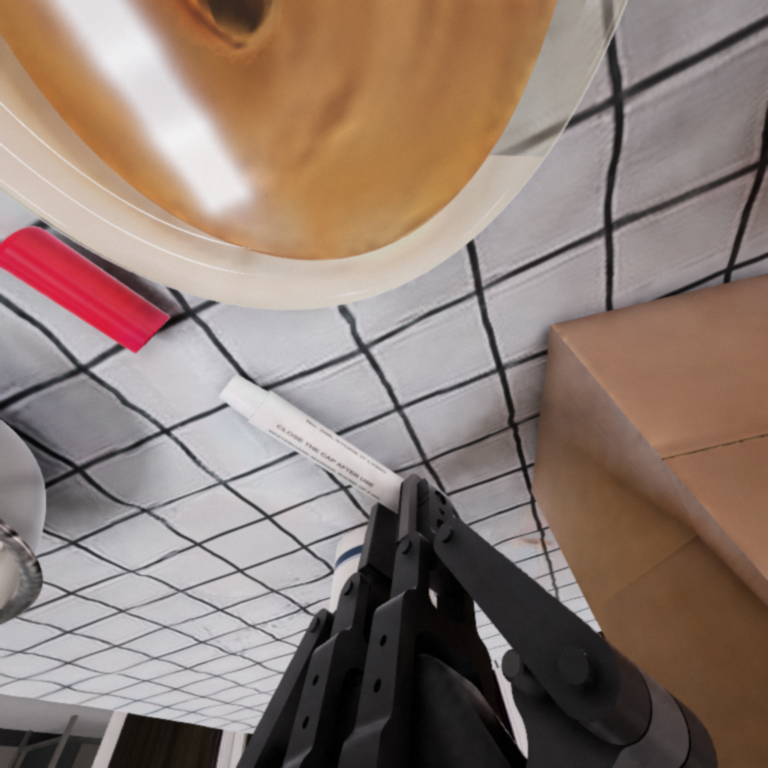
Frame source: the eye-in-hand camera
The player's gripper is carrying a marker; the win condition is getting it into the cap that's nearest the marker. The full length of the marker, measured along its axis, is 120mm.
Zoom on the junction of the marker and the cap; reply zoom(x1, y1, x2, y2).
zoom(130, 210, 390, 470)
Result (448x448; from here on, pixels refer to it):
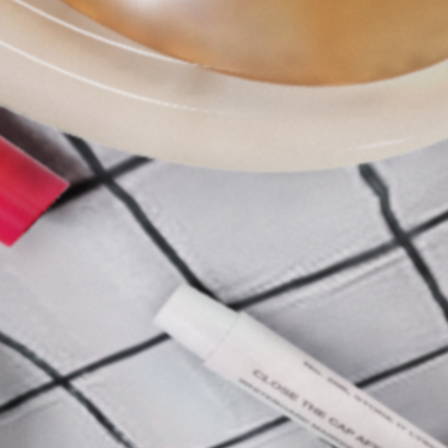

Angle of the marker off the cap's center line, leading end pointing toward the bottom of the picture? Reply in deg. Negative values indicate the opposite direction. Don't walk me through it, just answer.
1

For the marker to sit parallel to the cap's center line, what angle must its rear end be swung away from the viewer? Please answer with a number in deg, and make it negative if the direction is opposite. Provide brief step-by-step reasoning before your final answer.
Leading end at [167, 301]
50 mm back along its center line: [346, 416]
If it were straight, that would be at [329, 409]
The difference has a component of 22.4 px toward the viewer
At about 1.91 px/mm, that's 22.4 / 1.91 = 11.7 mm
Its rear end leans asin(11.7 / 50) = 14° that way, so its leading end points away from the viewer
Answer: 14

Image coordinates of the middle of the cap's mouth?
[40, 215]

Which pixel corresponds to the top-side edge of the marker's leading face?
[183, 281]

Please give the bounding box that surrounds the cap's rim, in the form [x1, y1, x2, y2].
[15, 189, 64, 242]

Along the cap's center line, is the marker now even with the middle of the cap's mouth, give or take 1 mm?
no

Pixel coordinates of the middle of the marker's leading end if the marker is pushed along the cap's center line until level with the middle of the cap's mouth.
[40, 216]
